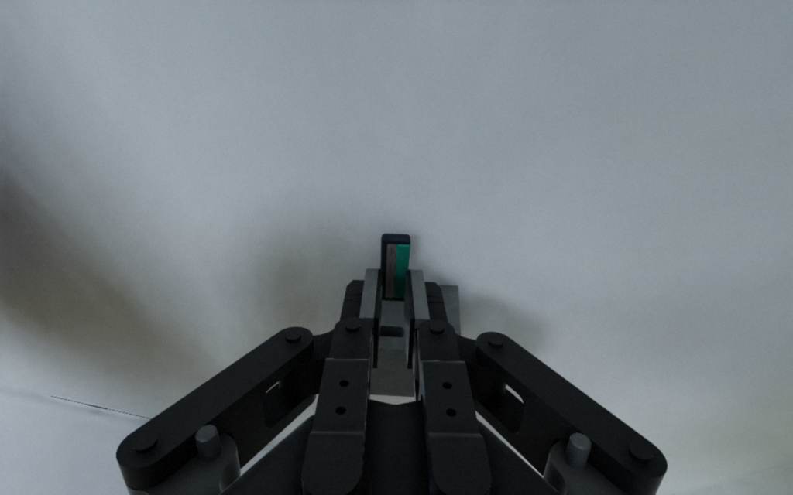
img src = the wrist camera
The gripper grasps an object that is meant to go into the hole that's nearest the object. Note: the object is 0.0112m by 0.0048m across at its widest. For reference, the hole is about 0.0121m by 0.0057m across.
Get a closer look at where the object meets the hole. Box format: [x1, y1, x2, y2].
[300, 250, 460, 410]
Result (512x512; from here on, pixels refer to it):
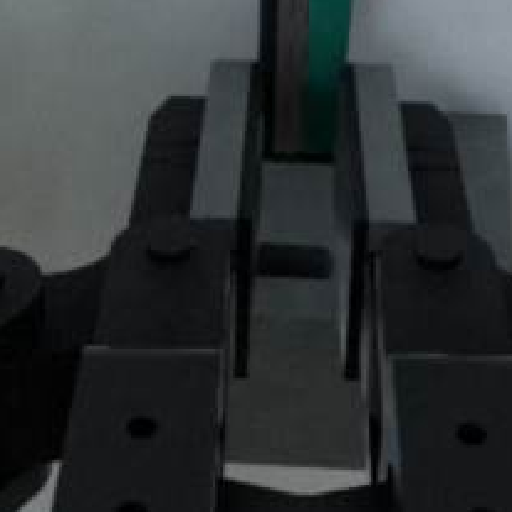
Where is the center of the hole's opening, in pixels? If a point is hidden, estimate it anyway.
(291, 261)
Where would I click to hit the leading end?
(297, 150)
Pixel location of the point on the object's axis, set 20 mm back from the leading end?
(302, 58)
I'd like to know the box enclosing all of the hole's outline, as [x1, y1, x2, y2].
[249, 243, 333, 279]
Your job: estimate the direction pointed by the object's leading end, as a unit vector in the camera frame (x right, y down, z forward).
[-0.04, 0.67, 0.74]
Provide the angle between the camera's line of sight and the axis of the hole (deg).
32.5
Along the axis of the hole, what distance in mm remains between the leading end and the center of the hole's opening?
21.4 mm
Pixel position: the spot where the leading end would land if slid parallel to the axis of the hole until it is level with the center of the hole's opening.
(295, 237)
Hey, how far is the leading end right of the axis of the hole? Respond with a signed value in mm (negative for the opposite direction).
0.4
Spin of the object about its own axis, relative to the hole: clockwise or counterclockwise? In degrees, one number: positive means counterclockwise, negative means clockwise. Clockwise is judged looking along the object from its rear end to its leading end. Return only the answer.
1.3
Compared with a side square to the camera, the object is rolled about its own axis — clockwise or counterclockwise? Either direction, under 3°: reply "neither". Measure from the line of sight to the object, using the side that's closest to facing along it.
neither
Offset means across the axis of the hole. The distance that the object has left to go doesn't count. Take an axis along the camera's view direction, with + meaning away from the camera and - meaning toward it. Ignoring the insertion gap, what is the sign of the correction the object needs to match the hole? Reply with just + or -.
-
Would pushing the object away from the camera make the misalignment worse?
Yes
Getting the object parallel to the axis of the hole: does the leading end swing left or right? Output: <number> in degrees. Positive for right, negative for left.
1.0
